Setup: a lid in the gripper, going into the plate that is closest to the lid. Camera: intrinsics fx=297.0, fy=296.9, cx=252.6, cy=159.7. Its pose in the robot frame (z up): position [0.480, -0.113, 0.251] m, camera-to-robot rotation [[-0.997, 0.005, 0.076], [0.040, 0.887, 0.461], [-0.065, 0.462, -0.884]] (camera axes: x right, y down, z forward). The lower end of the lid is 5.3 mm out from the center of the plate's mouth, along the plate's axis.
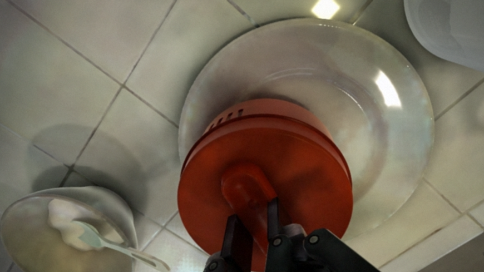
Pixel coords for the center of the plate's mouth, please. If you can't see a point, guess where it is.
[300, 158]
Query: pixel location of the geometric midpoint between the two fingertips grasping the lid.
[261, 215]
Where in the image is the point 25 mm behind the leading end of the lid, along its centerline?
[265, 182]
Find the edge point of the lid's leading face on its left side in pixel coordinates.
[198, 170]
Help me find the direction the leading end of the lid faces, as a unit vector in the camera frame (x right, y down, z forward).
[0.07, -0.46, 0.89]
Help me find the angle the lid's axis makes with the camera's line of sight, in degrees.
29
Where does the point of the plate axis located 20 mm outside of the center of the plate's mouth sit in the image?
[301, 170]
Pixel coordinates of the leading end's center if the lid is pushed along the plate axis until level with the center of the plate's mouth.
[266, 164]
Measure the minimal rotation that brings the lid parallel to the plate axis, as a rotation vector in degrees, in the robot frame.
[0, 0, 0]
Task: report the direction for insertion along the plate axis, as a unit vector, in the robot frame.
[0.00, 0.00, -1.00]
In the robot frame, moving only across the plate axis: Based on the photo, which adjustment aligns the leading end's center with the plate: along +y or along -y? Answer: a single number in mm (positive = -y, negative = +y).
5.3
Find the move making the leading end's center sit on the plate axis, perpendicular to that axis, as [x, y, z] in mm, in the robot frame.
[-28.8, -5.3, 0.0]
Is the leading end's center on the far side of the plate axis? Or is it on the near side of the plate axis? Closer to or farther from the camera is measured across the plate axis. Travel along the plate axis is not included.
Far side
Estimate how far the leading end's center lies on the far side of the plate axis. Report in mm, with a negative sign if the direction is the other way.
3.8
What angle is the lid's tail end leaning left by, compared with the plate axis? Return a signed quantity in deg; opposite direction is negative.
0
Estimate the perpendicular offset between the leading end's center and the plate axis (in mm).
29.3
